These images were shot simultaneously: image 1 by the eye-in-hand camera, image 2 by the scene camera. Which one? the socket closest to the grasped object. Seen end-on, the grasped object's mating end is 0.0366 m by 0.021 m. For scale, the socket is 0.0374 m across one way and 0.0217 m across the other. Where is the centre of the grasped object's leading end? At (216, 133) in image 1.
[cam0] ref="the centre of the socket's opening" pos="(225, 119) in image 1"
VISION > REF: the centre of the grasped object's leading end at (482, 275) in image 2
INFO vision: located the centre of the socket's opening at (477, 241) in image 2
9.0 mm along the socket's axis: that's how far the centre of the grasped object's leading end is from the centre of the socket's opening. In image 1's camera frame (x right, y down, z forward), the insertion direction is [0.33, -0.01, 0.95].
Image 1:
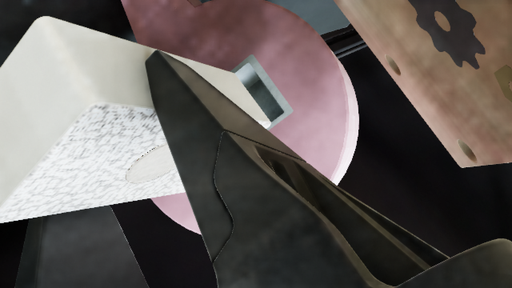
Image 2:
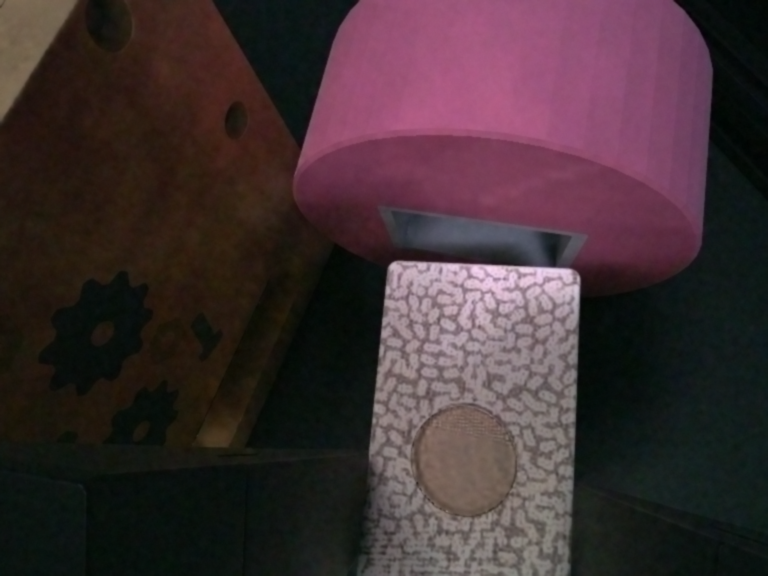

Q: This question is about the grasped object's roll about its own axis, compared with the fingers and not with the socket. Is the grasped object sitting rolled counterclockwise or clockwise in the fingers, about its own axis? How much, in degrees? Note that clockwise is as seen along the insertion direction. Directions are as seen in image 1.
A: counterclockwise, 1°
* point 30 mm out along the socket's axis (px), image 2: (453, 373)
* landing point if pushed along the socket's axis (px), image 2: (489, 235)
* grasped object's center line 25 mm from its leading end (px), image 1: (168, 131)
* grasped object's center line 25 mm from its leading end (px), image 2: (473, 395)
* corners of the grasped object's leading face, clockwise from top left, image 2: (389, 258), (582, 268), (565, 290), (406, 280)

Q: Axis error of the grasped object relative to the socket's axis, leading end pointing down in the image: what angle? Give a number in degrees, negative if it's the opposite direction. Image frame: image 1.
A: 0
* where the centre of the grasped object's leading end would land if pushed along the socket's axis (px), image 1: (226, 133)

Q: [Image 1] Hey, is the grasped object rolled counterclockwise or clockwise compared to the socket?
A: counterclockwise

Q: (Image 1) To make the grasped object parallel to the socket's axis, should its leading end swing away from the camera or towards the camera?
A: away

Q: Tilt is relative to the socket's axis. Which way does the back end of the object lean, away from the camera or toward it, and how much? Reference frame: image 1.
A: Away from the camera, 7 degrees.

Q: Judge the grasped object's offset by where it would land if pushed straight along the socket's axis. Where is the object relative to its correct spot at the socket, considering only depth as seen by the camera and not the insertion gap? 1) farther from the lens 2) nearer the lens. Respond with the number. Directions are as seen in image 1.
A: 2

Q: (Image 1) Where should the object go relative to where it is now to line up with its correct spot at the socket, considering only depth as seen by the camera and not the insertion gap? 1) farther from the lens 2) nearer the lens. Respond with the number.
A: 1
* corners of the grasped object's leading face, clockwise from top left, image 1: (166, 142), (237, 73), (273, 123), (196, 190)
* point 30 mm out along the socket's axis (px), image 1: (183, 114)

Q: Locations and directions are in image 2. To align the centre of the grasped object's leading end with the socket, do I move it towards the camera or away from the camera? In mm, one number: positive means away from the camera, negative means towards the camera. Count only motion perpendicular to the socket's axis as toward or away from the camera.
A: 4.7
